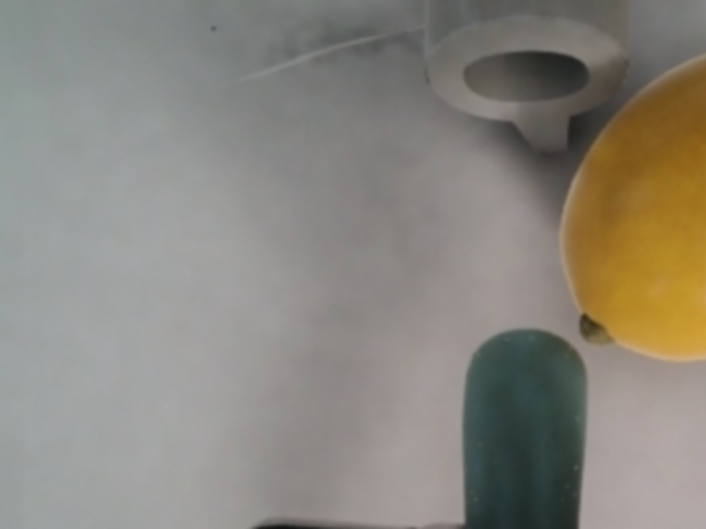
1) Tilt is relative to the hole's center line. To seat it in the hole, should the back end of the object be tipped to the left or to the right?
right
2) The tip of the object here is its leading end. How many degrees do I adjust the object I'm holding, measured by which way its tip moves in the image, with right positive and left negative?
-4°
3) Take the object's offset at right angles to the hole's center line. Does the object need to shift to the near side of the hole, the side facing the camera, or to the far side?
far
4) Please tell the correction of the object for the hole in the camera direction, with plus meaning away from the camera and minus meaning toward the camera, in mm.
+5 mm
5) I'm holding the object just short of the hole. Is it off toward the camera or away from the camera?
It's off toward the camera.
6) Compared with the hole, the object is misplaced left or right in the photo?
Right
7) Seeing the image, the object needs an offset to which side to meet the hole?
The left
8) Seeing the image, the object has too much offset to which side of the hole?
The right
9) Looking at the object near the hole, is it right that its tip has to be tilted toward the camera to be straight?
Yes
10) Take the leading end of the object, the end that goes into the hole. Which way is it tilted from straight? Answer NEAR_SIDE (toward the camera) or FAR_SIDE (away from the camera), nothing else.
FAR_SIDE
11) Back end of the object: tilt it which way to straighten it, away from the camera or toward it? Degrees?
Away from the camera, 4°
